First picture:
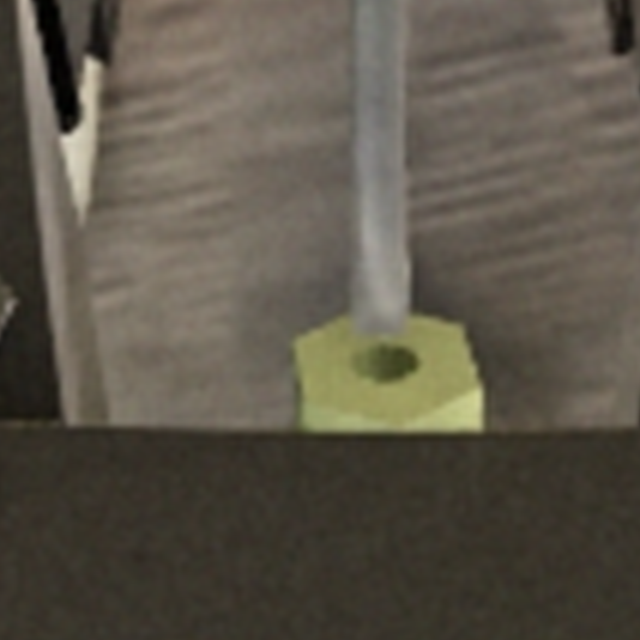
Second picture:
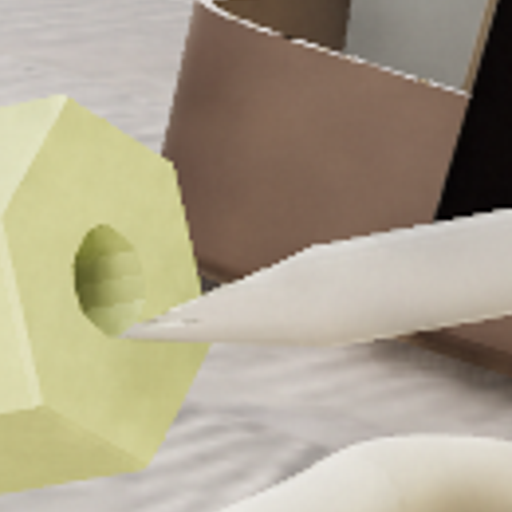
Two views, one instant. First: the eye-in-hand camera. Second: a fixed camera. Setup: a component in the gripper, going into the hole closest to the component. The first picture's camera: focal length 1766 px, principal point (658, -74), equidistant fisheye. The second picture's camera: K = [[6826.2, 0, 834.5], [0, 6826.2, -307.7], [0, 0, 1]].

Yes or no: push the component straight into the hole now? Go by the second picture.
No. Shift the component 3 mm up in the image. Then push it straight in.

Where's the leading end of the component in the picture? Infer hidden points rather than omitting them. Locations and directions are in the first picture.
(380, 334)

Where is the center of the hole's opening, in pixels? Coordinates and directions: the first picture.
(385, 363)

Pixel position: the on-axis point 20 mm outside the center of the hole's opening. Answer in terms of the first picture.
(384, 206)

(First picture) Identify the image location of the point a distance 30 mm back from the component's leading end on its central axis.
(377, 92)

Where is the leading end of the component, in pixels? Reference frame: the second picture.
(143, 330)

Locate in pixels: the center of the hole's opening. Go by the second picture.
(109, 281)

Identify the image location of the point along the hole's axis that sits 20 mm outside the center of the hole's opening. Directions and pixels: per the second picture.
(406, 225)

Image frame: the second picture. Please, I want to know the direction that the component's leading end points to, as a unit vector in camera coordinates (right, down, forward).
[-0.88, 0.20, 0.43]

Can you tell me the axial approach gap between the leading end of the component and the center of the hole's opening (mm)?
1 mm

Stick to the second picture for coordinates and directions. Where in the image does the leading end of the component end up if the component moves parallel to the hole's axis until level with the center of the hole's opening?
(121, 334)

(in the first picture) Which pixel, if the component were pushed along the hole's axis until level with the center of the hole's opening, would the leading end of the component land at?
(380, 345)

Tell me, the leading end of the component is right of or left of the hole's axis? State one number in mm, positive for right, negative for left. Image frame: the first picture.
-1

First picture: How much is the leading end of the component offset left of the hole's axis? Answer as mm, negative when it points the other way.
1
